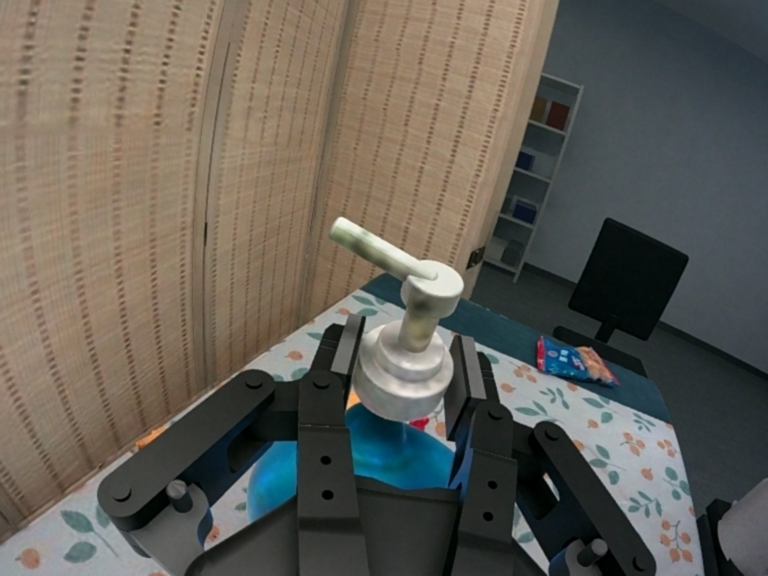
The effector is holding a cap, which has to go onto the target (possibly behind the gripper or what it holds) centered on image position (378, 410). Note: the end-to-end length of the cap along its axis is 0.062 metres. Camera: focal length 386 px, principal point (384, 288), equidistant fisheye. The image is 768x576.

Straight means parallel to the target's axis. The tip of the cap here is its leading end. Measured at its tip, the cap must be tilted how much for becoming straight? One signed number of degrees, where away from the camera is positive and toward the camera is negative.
-12°
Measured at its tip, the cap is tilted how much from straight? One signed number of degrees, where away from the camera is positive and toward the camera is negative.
+12°
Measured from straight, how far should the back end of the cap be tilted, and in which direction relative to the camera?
12°, away from the camera
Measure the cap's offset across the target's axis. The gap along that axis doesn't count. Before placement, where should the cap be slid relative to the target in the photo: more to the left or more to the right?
It should be slid more to the left.
